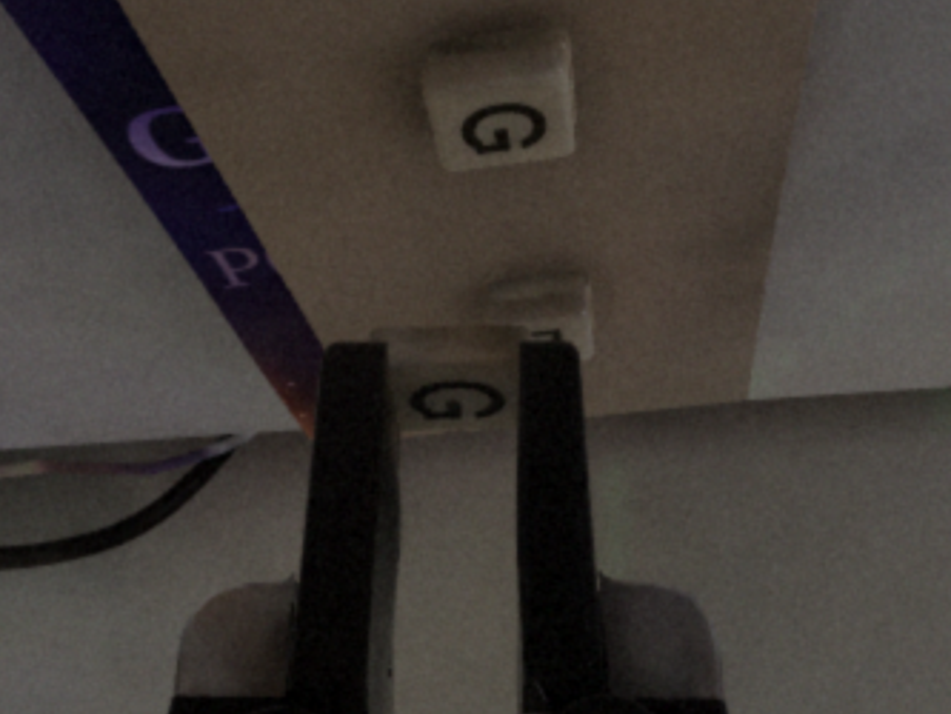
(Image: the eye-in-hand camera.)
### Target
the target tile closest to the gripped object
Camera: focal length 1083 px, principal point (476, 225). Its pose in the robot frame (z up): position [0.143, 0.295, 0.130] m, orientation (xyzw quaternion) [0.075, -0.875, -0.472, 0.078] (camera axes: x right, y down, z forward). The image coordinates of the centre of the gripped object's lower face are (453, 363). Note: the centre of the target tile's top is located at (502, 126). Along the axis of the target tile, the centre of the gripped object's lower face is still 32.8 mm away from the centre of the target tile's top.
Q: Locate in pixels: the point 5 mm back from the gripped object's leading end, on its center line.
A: (453, 399)

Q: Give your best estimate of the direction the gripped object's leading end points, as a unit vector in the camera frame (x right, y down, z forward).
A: [0.00, -0.82, 0.57]

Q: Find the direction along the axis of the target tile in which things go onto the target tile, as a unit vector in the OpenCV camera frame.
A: [-0.07, -0.84, 0.54]

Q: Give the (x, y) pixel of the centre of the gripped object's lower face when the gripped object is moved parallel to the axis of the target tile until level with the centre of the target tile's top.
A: (440, 151)

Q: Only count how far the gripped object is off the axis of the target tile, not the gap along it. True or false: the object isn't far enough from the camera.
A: False

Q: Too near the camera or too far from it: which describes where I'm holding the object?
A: Too far from it.

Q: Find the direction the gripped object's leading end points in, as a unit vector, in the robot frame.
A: [-0.07, 0.02, -1.00]

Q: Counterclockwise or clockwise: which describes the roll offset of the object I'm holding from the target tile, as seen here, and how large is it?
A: Clockwise, 6°.

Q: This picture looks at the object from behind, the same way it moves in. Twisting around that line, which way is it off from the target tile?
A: Clockwise.

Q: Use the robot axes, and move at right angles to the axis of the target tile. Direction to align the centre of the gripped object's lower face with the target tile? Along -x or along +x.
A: -x

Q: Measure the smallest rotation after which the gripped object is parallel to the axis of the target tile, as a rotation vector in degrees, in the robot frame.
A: [-1, -4, 0]

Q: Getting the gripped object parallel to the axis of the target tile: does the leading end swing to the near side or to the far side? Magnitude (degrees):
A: 2° to the near side

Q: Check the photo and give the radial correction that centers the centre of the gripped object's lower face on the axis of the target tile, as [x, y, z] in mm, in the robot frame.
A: [-7.4, -6.6, 0.0]

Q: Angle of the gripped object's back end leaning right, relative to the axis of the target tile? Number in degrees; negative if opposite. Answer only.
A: -4

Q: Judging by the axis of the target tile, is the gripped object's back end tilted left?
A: yes

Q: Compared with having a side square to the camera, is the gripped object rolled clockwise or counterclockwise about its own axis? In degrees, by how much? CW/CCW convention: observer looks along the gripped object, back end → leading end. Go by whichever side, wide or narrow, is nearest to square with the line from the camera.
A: 4° counterclockwise

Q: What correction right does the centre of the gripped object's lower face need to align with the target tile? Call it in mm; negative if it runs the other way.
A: +8.8

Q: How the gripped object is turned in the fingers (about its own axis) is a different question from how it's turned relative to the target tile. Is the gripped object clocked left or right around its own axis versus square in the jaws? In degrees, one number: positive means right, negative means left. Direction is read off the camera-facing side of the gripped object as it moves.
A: 0

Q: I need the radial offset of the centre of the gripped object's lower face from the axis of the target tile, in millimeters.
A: 9.9
